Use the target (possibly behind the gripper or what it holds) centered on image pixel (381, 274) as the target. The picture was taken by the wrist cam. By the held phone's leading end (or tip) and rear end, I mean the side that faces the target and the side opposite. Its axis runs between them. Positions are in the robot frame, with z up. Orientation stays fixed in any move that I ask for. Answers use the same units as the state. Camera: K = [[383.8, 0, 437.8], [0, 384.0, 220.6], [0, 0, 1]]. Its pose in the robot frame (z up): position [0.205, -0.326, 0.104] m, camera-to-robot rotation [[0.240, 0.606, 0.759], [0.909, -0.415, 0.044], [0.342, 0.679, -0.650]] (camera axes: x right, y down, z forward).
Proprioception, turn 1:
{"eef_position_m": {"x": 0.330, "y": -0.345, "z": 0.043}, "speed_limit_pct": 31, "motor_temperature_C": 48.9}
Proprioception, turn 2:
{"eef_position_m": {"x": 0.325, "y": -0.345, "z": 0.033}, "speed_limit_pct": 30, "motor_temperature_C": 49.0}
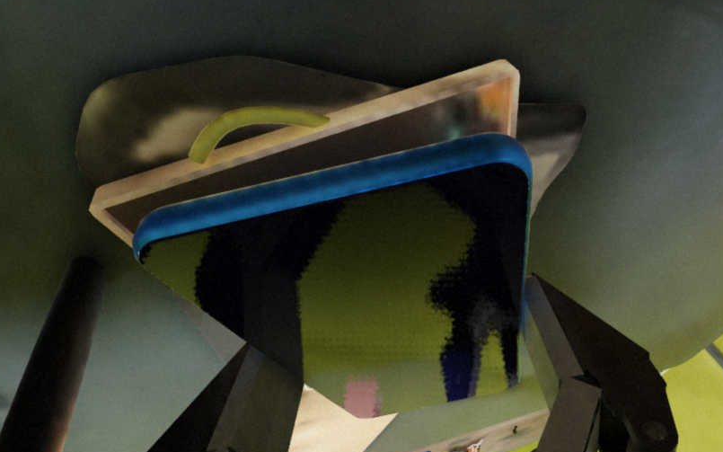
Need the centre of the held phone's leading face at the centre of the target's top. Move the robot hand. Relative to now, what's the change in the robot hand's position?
{"x": 0.000, "y": -0.002, "z": -0.022}
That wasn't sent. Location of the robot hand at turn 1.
{"x": 0.330, "y": -0.345, "z": 0.043}
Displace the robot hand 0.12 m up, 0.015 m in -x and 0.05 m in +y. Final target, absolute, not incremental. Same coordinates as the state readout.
{"x": 0.310, "y": -0.295, "z": 0.153}
